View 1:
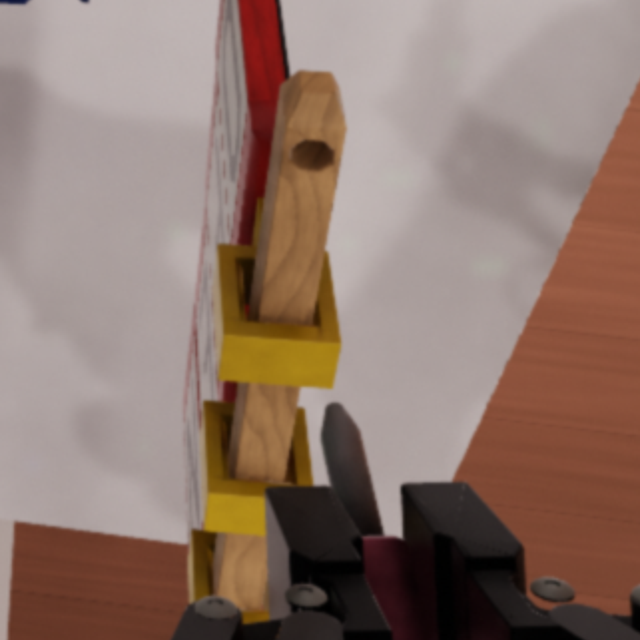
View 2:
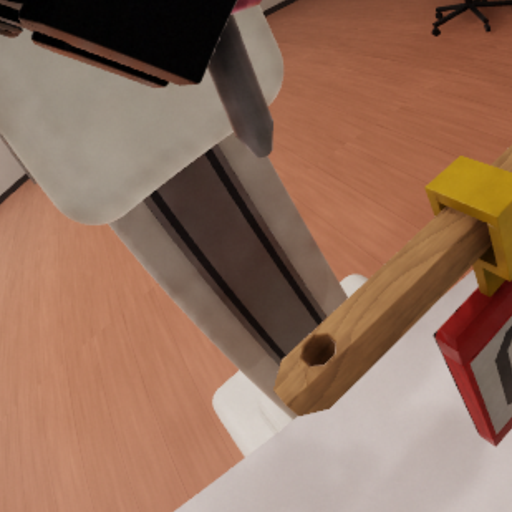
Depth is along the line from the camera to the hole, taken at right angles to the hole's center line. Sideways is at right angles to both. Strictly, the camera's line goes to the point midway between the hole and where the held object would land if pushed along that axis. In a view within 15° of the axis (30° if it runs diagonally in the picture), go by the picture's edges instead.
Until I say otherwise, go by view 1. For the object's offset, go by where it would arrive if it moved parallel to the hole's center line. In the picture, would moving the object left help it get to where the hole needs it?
No
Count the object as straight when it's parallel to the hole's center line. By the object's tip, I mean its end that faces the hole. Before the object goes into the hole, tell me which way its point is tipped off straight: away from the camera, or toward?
Toward
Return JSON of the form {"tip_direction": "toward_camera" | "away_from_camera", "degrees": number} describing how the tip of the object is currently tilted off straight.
{"tip_direction": "toward_camera", "degrees": 9.2}
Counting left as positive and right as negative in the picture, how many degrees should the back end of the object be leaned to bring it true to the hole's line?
4.6°
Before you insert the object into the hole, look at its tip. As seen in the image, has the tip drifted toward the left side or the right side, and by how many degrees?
The left side, 4.6 degrees
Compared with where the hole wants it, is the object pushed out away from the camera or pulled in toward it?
Pushed out
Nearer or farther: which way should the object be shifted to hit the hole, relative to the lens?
Nearer
